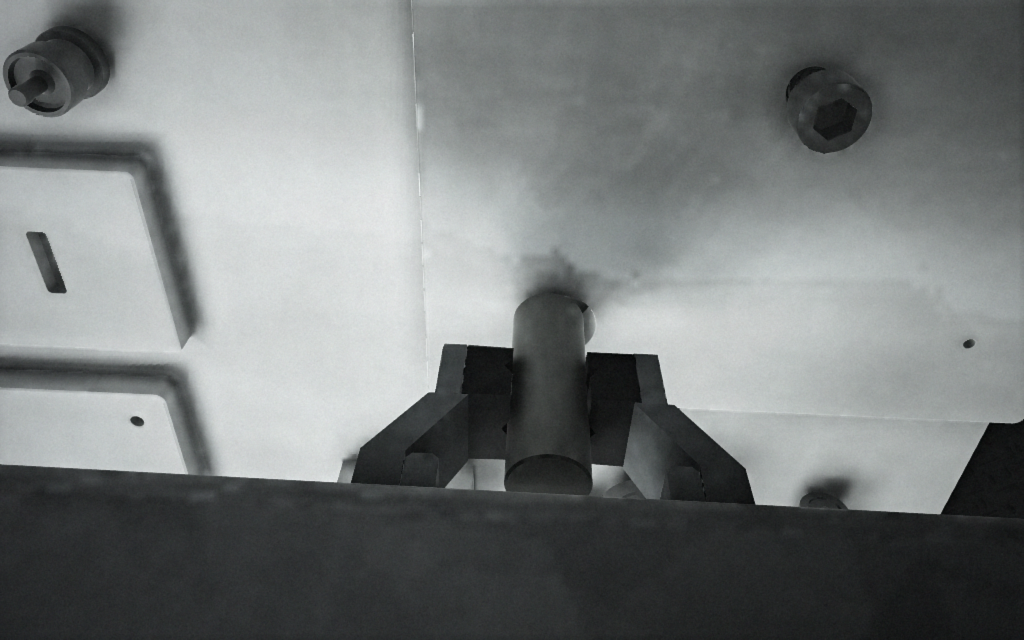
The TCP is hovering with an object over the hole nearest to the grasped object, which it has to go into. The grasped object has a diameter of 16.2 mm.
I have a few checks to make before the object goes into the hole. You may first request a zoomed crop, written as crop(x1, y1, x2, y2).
crop(340, 190, 640, 490)
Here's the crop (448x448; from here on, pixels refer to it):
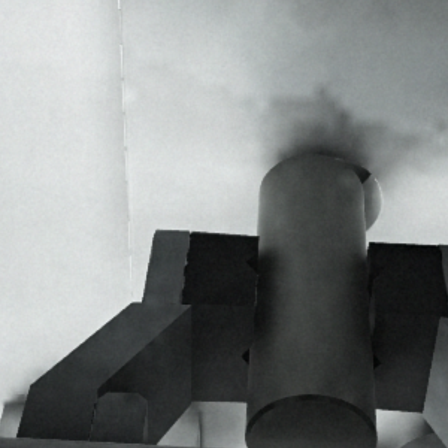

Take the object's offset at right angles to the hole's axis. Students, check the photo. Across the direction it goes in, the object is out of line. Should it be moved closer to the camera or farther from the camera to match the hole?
Farther

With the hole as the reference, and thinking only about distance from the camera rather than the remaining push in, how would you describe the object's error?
Closer to the camera than the target

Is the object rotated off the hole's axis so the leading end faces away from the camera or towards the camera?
Towards

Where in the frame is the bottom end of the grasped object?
(311, 194)

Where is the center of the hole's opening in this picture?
(328, 202)

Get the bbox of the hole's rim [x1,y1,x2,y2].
[275, 158, 381, 244]

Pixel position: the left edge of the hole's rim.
(275, 203)

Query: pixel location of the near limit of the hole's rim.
(328, 158)

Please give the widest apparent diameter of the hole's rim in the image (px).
106 px

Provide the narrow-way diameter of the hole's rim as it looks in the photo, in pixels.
85 px

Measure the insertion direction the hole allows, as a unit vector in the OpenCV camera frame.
[0.03, -0.59, 0.81]

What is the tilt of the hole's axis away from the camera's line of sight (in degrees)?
36 degrees

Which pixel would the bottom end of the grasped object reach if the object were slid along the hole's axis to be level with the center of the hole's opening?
(311, 185)

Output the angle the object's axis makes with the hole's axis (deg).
3 degrees
